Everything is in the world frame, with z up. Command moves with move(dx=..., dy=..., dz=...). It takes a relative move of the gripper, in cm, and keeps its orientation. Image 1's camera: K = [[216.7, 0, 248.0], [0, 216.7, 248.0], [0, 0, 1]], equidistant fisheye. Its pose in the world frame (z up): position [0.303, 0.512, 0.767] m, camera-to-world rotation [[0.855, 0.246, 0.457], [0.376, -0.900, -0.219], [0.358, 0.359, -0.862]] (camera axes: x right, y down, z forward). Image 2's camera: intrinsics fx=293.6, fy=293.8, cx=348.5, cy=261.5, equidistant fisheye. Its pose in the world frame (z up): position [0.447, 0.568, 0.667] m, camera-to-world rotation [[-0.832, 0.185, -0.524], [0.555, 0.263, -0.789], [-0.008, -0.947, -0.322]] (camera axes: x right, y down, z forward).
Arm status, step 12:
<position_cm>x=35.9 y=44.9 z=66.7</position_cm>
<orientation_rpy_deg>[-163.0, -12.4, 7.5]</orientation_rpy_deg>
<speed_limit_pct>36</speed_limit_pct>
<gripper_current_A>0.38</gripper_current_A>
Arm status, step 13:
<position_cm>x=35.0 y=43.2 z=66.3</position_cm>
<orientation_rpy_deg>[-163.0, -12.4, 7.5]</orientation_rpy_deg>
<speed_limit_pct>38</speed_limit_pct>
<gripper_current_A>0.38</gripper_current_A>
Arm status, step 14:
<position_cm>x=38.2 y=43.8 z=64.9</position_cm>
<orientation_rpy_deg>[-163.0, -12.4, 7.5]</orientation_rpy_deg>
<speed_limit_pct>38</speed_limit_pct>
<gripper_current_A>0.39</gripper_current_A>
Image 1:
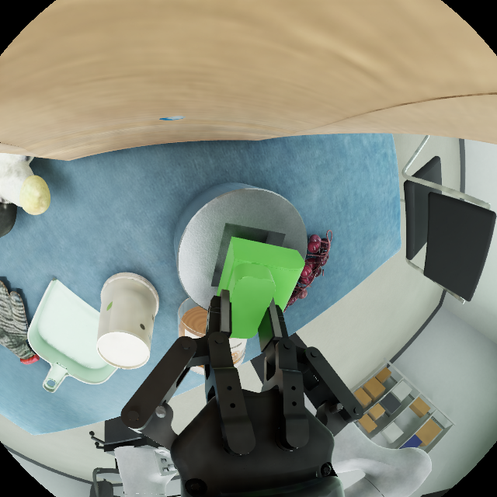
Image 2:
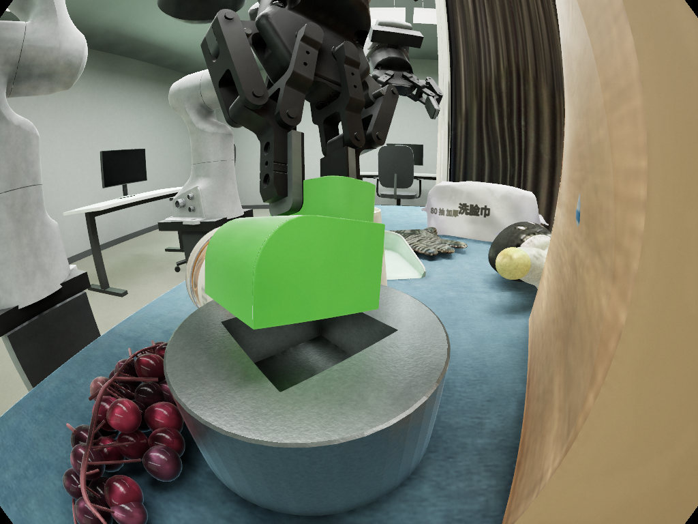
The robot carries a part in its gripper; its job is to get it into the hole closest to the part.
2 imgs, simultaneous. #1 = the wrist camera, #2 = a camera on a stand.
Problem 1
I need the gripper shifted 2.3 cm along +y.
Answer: move(dx=0.0, dy=2.3, dz=0.0)
